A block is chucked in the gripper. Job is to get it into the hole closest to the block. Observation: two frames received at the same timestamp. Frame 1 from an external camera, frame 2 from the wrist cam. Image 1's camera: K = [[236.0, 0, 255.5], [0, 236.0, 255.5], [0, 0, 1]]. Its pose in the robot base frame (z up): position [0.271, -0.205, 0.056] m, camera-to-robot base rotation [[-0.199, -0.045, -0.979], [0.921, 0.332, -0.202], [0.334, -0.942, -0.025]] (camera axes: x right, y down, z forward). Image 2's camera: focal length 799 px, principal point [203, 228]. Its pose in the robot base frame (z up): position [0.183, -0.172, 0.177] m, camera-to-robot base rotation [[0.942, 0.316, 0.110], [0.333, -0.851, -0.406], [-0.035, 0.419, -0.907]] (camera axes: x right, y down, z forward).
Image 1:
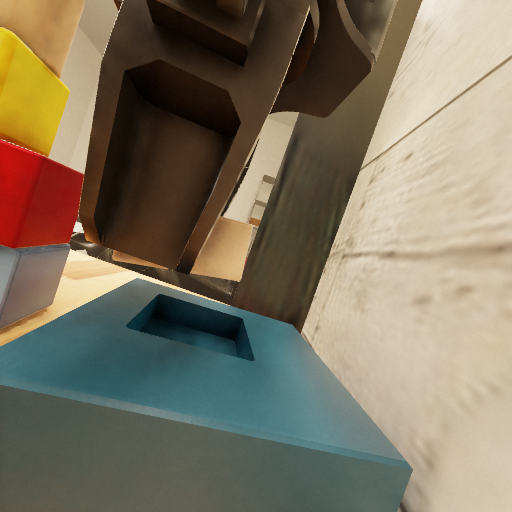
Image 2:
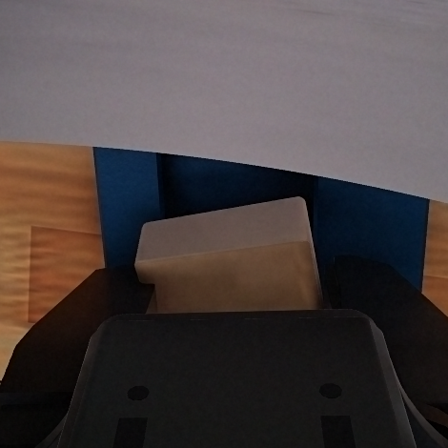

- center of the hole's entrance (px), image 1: [198, 321]
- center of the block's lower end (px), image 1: [180, 263]
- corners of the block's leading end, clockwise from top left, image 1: [110, 260], [133, 249], [220, 265], [241, 282]
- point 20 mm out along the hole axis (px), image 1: [220, 258]
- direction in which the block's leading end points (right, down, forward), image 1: [-0.22, 0.98, 0.03]
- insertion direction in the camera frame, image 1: [-0.33, 0.94, 0.02]
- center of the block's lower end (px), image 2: [237, 274]
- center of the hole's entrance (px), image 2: [238, 193]
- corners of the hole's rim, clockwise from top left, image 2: [153, 119], [319, 114], [316, 262], [163, 265]
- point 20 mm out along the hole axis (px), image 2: [238, 236]
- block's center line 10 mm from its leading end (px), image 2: [237, 307]
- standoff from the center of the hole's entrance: 14.7 mm
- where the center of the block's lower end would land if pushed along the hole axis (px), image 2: [237, 240]
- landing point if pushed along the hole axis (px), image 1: [164, 311]
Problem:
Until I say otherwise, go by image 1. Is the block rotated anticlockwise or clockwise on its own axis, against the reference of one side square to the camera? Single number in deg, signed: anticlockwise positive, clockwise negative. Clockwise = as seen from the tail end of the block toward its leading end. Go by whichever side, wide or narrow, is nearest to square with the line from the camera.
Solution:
3
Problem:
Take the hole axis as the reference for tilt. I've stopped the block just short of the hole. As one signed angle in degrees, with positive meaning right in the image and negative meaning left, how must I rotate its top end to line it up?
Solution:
7°
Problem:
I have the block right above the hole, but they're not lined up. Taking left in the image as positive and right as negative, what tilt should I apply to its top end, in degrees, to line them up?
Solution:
-7°
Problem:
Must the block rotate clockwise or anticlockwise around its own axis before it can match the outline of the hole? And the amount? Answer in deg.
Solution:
clockwise, 10°
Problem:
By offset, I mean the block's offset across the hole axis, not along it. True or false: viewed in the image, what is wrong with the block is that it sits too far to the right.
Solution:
False
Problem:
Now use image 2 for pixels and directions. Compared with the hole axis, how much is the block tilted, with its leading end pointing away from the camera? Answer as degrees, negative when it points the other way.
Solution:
-7
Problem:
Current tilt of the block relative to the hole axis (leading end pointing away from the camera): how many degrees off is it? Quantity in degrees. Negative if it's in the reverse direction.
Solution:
-7
